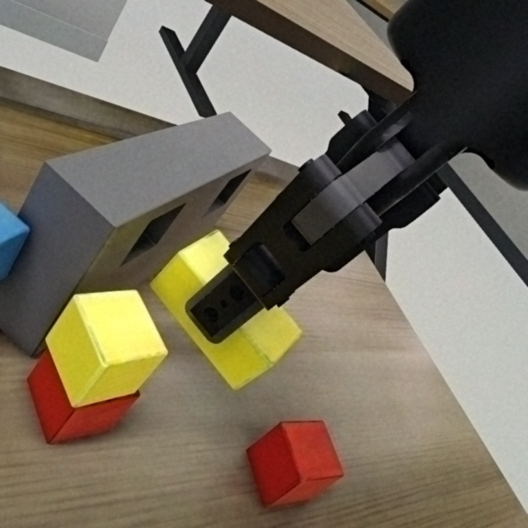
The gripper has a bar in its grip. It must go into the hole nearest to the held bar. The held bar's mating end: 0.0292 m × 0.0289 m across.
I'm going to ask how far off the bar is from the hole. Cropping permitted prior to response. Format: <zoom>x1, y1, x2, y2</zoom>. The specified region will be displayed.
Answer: <zoom>30, 150, 350, 470</zoom>
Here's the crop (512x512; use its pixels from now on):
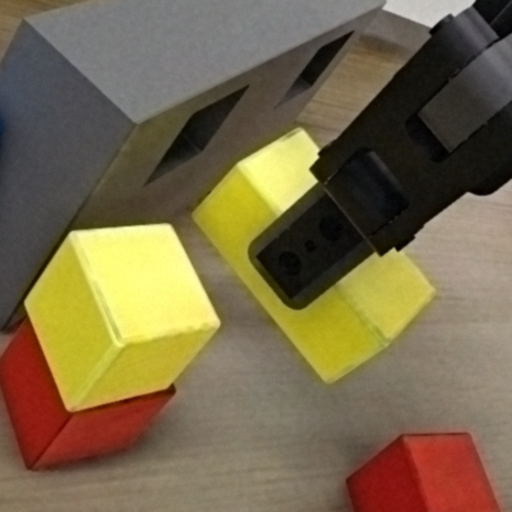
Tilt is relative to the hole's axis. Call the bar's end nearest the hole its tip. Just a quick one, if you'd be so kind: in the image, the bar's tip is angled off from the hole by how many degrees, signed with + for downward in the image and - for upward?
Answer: -7.4°
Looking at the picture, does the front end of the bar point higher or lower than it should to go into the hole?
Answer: higher
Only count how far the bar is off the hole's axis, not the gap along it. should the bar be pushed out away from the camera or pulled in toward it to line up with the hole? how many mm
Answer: pulled in toward the camera, 3 mm
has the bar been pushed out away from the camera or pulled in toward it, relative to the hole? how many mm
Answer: pushed out away from the camera, 3 mm
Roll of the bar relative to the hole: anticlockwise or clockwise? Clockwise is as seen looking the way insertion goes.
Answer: anticlockwise
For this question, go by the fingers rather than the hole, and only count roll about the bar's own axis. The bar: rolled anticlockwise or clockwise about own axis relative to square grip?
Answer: anticlockwise
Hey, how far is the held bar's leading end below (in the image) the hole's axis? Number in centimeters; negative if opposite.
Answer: -0.2
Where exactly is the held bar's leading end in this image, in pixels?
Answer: (245, 169)
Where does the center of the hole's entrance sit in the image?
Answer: (197, 134)
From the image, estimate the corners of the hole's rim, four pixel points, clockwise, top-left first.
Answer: (192, 113), (251, 83), (201, 152), (141, 188)
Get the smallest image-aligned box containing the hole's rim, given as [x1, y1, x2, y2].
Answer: [141, 83, 251, 188]
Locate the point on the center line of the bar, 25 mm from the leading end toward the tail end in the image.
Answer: (301, 238)
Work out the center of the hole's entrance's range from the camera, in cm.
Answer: 25.0 cm
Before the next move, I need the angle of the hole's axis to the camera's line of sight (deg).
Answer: 77.5°
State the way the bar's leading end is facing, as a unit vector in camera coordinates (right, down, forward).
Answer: [-0.64, -0.77, 0.04]
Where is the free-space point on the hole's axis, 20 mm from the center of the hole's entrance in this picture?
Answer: (249, 183)
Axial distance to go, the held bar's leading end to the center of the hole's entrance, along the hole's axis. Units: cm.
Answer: 1.6 cm
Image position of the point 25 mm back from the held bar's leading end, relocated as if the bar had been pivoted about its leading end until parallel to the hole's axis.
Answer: (310, 230)
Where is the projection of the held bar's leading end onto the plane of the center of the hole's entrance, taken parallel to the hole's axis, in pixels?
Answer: (204, 130)
